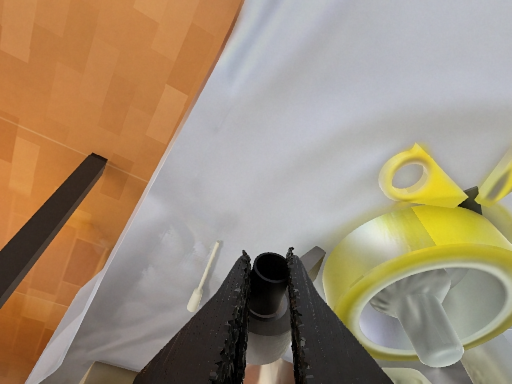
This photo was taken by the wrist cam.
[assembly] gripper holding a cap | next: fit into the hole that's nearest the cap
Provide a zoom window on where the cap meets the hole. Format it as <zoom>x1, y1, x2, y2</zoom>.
<zoom>220, 250, 320, 350</zoom>
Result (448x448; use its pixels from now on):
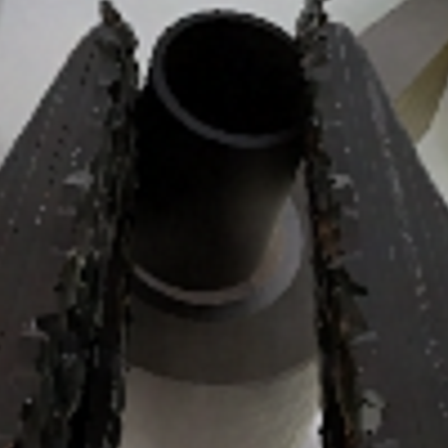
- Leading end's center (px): (190,226)
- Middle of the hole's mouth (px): (198,224)
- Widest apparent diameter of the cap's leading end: 163 px
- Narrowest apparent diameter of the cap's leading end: 134 px
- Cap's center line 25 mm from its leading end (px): (237,75)
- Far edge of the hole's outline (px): (215,157)
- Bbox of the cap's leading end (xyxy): [111, 159, 269, 299]
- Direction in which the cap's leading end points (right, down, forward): [-0.18, 0.81, 0.56]
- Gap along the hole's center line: 2 mm
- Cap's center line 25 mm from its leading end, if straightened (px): (229,74)
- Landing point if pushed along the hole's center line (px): (188,235)
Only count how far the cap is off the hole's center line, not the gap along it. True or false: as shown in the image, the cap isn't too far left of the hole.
False
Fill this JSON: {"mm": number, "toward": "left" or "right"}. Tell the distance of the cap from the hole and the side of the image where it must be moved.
{"mm": 1, "toward": "right"}
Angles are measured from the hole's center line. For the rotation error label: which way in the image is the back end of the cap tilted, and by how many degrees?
Right, 2°
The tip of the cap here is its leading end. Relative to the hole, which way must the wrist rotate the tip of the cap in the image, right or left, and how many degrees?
Right, 2 degrees
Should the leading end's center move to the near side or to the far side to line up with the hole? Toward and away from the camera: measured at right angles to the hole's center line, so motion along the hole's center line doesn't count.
Far side
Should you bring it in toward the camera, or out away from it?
Out away from it
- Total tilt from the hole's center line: 2°
